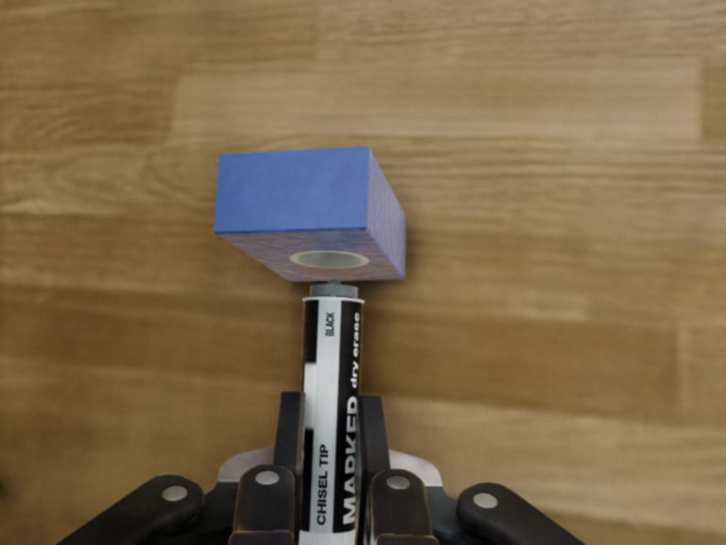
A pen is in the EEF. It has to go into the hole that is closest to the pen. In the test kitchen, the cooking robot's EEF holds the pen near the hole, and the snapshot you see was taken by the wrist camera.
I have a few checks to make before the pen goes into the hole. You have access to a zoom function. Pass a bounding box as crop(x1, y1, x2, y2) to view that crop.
crop(170, 175, 540, 545)
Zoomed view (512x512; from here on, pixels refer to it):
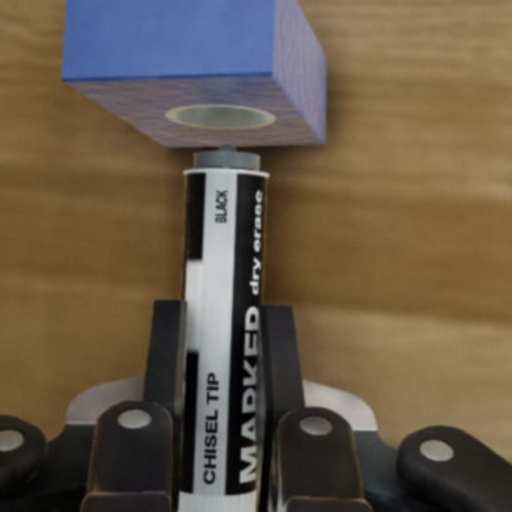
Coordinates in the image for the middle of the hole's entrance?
[220, 117]
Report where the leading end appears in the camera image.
[227, 143]
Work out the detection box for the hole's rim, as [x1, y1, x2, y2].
[173, 106, 267, 127]
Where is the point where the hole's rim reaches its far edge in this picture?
[220, 127]
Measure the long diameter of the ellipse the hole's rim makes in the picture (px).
94 px
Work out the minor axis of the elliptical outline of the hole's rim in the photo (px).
21 px
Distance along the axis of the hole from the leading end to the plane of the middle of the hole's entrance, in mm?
4.0 mm
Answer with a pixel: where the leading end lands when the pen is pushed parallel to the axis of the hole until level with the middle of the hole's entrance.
[228, 124]
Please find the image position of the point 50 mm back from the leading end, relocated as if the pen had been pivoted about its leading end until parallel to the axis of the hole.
[218, 389]
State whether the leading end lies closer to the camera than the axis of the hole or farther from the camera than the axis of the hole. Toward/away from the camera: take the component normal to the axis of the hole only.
farther
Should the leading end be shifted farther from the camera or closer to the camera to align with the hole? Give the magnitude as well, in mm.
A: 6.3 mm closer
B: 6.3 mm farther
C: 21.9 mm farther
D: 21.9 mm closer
A
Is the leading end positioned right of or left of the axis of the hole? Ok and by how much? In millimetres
right, 1.6 mm
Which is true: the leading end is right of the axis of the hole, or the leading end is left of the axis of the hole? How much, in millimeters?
right, 1.6 mm
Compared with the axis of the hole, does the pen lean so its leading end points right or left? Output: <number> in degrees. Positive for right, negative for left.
0.2
